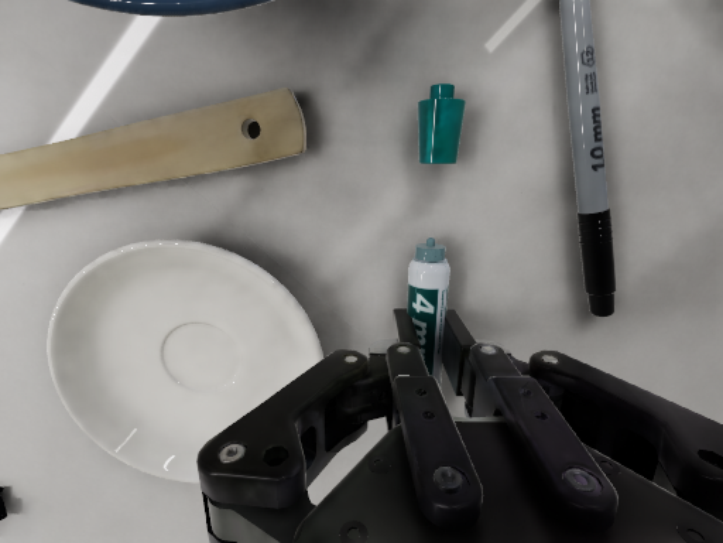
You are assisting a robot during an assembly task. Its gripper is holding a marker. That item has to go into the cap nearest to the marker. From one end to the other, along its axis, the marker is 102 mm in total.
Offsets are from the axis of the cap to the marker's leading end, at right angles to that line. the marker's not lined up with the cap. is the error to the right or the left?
to the left
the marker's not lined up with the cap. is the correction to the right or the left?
to the right
